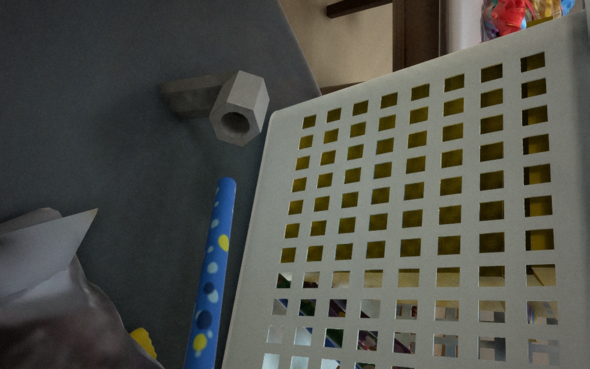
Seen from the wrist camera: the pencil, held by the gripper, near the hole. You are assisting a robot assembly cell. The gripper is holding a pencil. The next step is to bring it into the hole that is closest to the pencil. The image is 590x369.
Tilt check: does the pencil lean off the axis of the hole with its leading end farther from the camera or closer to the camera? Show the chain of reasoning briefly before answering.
Leading end at (226, 184)
50 mm back along its center line: (211, 283)
If it were straight, that would be at (191, 296)
The difference has a component of 16.6 px closer to the camera
At about 2.24 px/mm, that's 16.6 / 2.24 = 7.4 mm
Its tail end leans asin(7.4 / 50) = 9° that way, so its leading end points farther from the camera
So: farther
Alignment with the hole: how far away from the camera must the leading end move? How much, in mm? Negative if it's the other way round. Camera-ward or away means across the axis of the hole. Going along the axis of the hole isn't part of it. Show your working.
Leading end at (226, 184), hole at (234, 125)
Gap along the axis ≈ 13.0 mm
Pushed straight in, it lands at (233, 163)
Its miss has a component of 37.0 px farther from the camera
Scale that way ≈ 2.18 px/mm
Offset = 37.0 / 2.18 = 17.0 mm
So: -17.0
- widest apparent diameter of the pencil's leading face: 19 px
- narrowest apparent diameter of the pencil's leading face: 16 px
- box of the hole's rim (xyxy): [220, 111, 249, 137]
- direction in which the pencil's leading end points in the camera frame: [-0.04, -0.53, 0.84]
